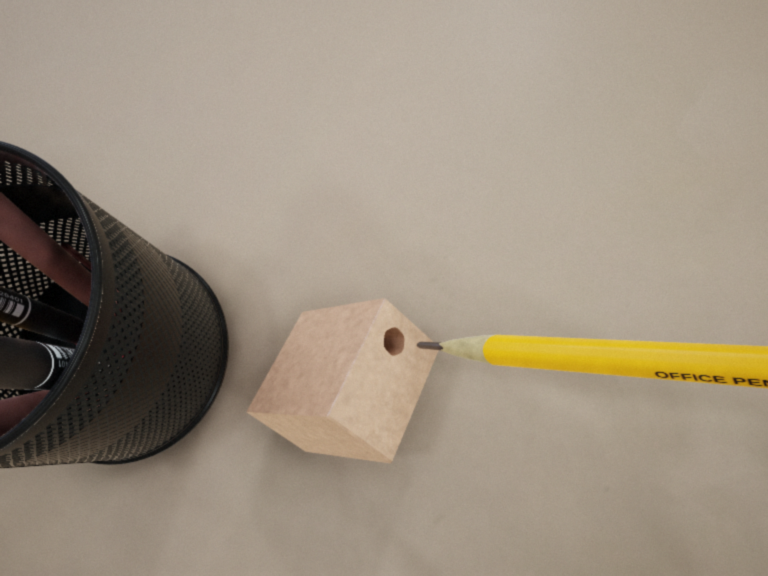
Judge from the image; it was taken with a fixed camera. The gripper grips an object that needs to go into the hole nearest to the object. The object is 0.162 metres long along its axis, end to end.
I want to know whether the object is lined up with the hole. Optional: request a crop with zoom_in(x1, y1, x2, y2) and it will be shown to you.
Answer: zoom_in(350, 270, 490, 410)
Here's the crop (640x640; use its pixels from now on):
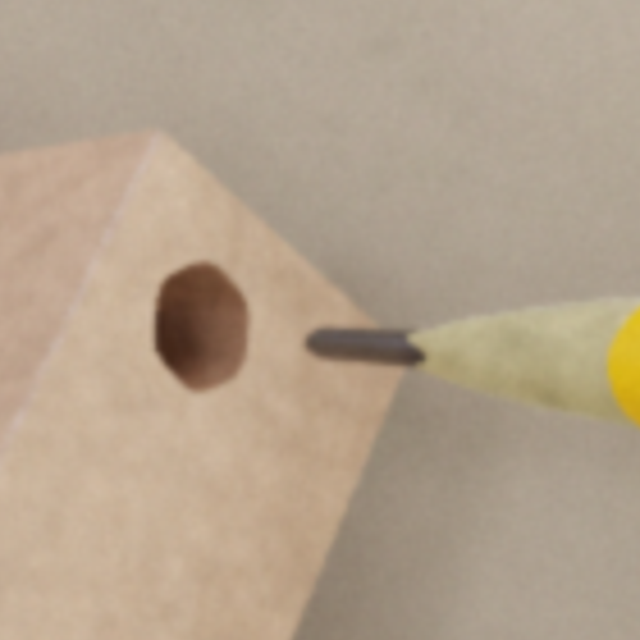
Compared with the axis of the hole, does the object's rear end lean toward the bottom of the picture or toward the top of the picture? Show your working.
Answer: Leading end at (308, 342)
20 mm back along its center line: (569, 358)
If it were straight, that would be at (559, 323)
The difference has a component of 36.3 px toward the bottom of the picture
At about 18.25 px/mm, that's 36.3 / 18.25 = 2.0 mm
Its rear end leans asin(2.0 / 20) = 6° that way, so its leading end points toward the top of the picture
=> Down
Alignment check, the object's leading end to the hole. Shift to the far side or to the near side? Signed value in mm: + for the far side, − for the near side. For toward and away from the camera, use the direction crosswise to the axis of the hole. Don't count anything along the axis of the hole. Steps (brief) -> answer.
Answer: Leading end at (308, 342), hole at (202, 326)
Gap along the axis ≈ 8.5 mm
Pushed straight in, it lands at (214, 349)
Its miss has a component of 10.2 px to the far side
Scale that way ≈ 11.93 px/mm
Offset = 10.2 / 11.93 = 0.9 mm
=> -0.9
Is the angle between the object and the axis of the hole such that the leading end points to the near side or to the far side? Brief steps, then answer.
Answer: If it were straight, the object would be seen about 44° from end-on
It's seen about 46° from end-on
Its rear end leans 46 - 44 = 2° to the far side, so its leading end points to the near side
=> Near side
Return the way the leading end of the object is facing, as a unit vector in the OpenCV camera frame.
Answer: [-0.68, 0.02, 0.73]
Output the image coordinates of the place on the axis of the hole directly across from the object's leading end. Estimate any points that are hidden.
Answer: (296, 318)
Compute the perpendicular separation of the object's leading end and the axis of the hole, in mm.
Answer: 1.7
